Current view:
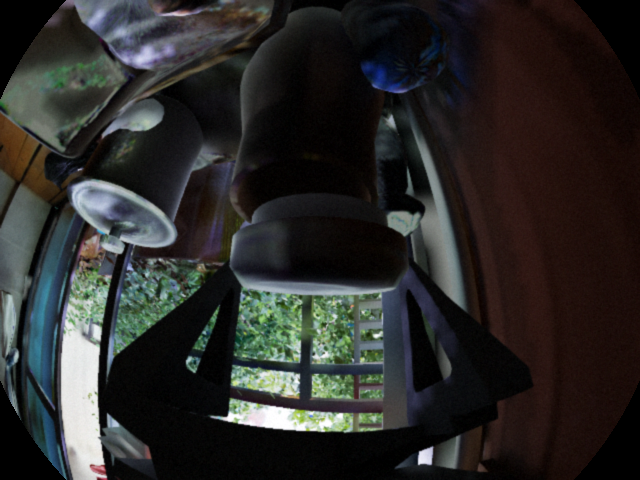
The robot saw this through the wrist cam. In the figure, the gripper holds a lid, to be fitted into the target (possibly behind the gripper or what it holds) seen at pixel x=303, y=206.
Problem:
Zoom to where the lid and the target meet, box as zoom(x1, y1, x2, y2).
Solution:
zoom(150, 50, 460, 360)
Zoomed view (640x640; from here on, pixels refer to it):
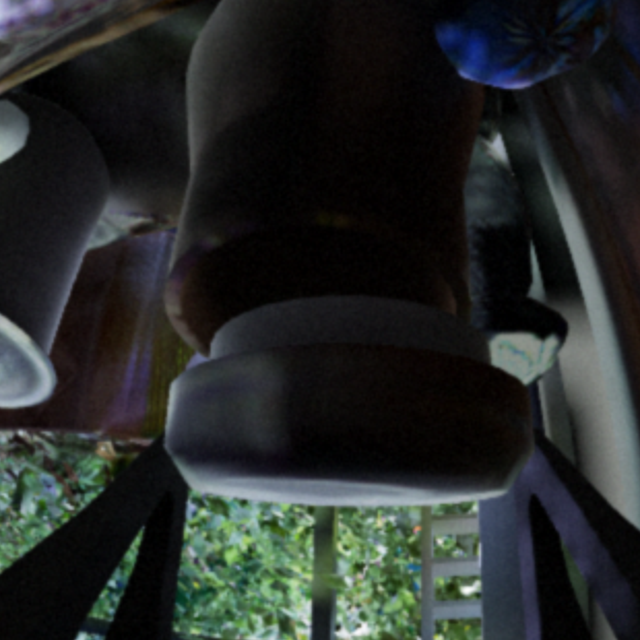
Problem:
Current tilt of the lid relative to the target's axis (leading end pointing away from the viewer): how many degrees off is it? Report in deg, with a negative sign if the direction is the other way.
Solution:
-9
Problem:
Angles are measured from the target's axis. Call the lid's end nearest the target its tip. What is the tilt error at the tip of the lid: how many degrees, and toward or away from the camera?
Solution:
9° toward the camera
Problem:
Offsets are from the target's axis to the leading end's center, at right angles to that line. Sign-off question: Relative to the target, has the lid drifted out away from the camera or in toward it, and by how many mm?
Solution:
In toward the camera, 4.7 mm
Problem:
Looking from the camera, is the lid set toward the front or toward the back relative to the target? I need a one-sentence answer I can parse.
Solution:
It is set toward the front.
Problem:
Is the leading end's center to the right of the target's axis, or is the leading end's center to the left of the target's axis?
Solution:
Right
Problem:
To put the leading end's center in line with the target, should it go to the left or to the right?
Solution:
Left
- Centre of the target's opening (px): [316, 322]
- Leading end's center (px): [350, 360]
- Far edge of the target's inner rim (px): [317, 384]
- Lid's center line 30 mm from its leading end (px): [348, 487]
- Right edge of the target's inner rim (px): [453, 330]
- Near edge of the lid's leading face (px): [360, 295]
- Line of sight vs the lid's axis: 69°
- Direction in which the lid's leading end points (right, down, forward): [0.02, -0.96, 0.29]
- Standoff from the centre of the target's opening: 13.4 mm
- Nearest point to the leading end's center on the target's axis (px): [313, 368]
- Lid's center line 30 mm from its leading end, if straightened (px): [347, 483]
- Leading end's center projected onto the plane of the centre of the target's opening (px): [351, 314]
